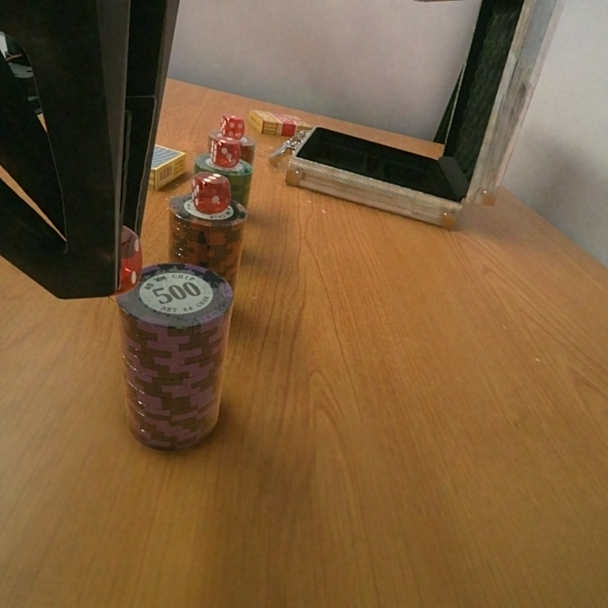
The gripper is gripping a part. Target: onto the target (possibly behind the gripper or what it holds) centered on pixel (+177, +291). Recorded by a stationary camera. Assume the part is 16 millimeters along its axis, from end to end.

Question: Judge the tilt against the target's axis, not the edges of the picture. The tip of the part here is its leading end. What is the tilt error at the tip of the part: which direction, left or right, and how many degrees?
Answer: Right, 6°
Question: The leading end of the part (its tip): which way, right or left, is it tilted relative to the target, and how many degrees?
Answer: Right, 6°
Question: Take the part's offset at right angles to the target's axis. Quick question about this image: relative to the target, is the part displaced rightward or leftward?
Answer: It's displaced leftward.
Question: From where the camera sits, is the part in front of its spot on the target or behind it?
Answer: in front
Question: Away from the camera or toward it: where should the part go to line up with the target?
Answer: Away from it
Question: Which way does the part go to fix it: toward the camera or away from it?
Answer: Away from the camera, 10.4 mm.
